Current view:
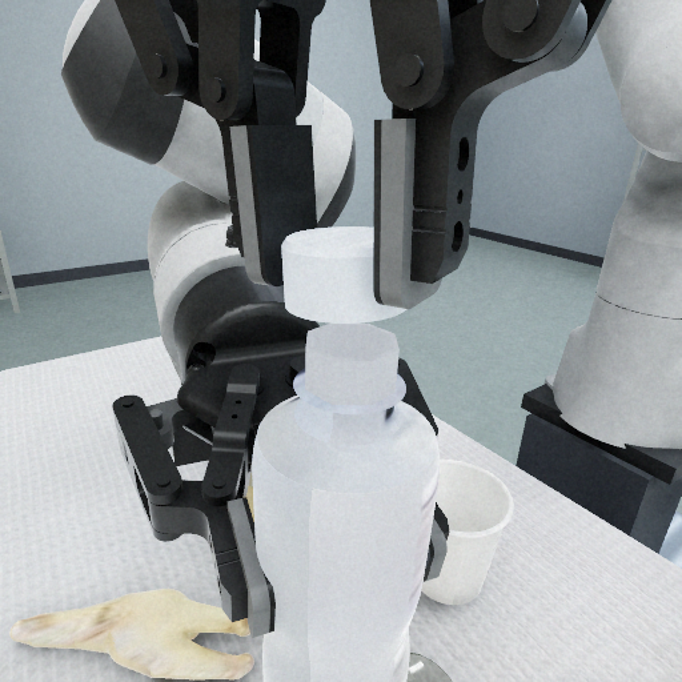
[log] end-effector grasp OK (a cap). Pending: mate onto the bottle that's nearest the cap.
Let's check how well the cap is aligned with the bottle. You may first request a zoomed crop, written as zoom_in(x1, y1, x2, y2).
zoom_in(240, 180, 450, 390)
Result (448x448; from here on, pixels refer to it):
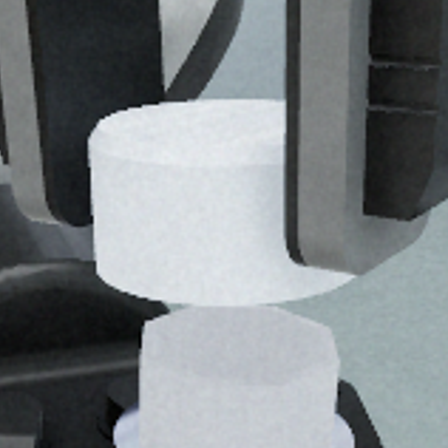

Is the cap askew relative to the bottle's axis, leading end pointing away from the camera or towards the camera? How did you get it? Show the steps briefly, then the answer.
If it were straight, the cap would be seen about 70° from end-on
It's seen about 72° from end-on
Its back end leans 72 - 70 = 2° away from the camera, so its leading end points towards the camera
So: towards

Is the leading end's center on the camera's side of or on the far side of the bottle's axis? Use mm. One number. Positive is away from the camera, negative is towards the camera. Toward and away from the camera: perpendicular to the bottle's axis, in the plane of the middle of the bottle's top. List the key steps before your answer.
Leading end at (228, 261), bottle at (238, 340)
Gap along the axis ≈ 11.4 mm
Pushed straight on, it lands at (224, 348)
Its miss has a component of 9.1 px towards the camera
Scale that way ≈ 3.28 px/mm
Offset = 9.1 / 3.28 = 2.8 mm
So: -2.8

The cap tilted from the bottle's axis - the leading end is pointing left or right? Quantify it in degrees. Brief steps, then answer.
Leading end at (228, 261)
10 mm back along its center line: (227, 178)
If it were straight, that would be at (231, 179)
The difference has a component of 4.6 px left
At about 8.67 px/mm, that's 4.6 / 8.67 = 0.5 mm
Its back end leans asin(0.5 / 10) = 3° that way, so its leading end points right
So: 3° right
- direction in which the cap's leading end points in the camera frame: [0.02, 0.93, 0.38]
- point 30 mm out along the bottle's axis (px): (250, 100)
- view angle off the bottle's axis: 66°
